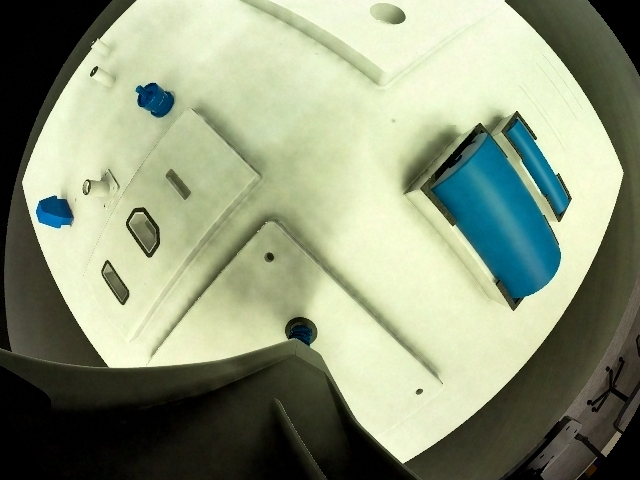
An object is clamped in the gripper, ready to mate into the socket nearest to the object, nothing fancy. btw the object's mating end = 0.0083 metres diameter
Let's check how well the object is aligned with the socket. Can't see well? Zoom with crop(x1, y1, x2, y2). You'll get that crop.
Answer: crop(250, 280, 350, 380)
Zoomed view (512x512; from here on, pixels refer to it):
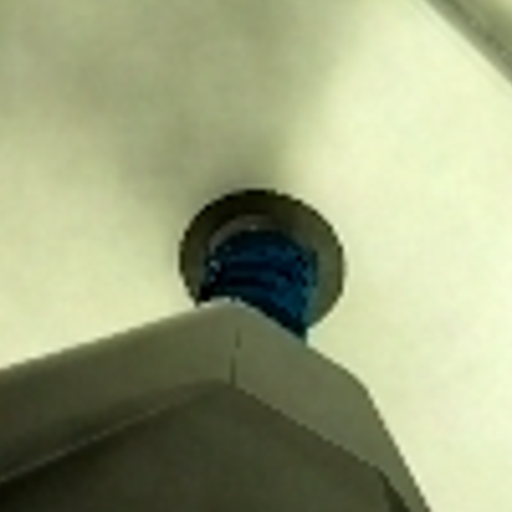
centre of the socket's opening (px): x=261, y=266
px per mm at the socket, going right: 13.0
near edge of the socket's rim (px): x=275, y=216
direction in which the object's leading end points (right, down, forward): [0.04, -0.13, 0.99]
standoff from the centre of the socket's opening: 1.3 mm
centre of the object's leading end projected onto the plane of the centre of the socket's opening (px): x=263, y=266
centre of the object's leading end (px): x=261, y=274

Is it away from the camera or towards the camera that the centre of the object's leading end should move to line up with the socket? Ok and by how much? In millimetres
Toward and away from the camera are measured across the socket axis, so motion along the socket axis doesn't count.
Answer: 0.0 mm
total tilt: 4°
